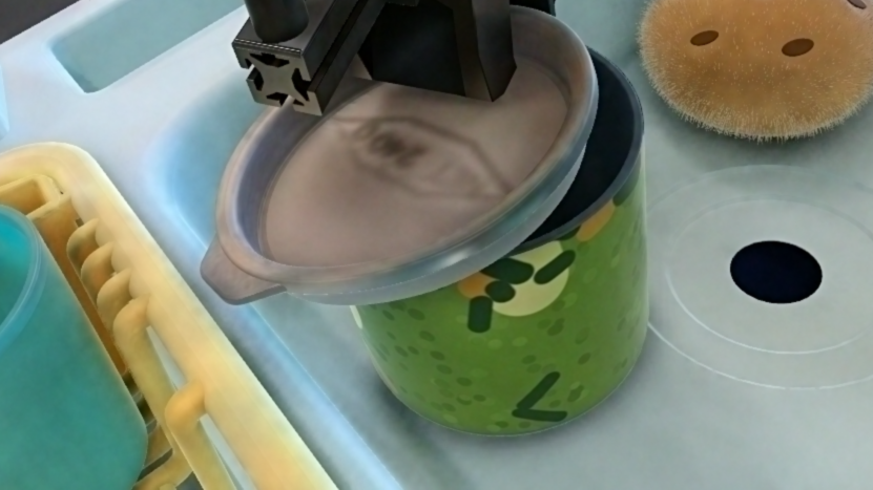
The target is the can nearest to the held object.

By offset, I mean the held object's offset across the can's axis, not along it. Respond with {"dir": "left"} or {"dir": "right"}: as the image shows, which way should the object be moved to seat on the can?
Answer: {"dir": "right"}

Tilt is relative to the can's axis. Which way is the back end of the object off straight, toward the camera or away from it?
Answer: Away from the camera, by 6°.

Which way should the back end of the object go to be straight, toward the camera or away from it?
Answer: Toward the camera, by 6°.

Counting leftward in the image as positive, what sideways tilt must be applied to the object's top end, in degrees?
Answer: -10°

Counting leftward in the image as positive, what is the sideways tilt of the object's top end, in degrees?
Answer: 10°

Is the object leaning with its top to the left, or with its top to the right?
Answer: Top to the left

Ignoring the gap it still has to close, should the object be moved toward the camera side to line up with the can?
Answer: No

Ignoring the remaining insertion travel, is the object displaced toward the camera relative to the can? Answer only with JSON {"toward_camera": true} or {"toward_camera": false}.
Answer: {"toward_camera": true}

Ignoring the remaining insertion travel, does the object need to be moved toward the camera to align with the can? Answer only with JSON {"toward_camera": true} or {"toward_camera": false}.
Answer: {"toward_camera": false}
